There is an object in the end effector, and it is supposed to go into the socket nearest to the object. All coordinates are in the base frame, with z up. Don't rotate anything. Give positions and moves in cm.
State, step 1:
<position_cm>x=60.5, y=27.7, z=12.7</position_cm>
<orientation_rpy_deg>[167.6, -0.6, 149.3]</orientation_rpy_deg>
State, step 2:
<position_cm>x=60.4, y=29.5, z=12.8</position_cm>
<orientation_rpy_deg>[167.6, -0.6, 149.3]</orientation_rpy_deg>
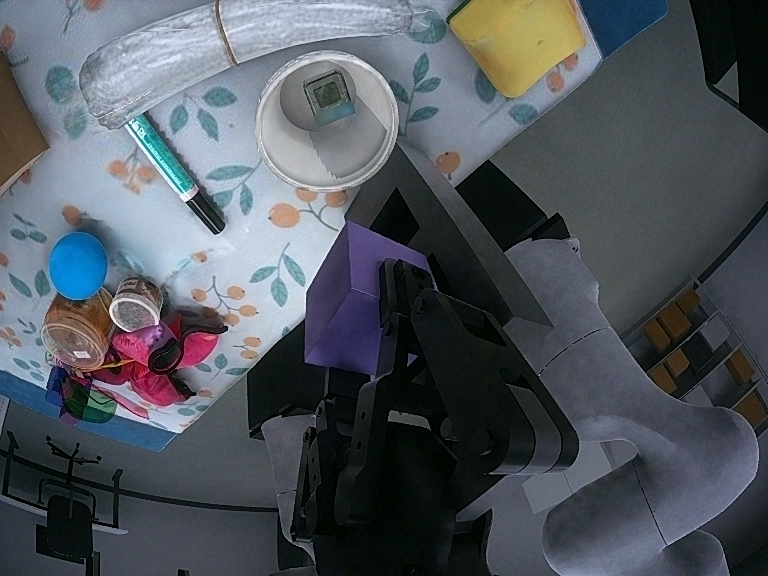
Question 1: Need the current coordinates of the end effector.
x=60.4, y=29.5, z=12.8
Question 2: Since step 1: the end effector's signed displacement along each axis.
x=-0.1, y=1.8, z=0.1
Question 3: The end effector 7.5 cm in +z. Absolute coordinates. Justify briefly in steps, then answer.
Now at x=60.4, y=29.5, z=12.8
Move by x=0.0, y=0.0, z=7.5
x: 60.4 + 0.0 = 60.4
y: 29.5 + 0.0 = 29.5
z: 12.8 + 7.5 = 20.3
=> x=60.4, y=29.5, z=20.3
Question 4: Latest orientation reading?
[167.6, -0.6, 149.3]
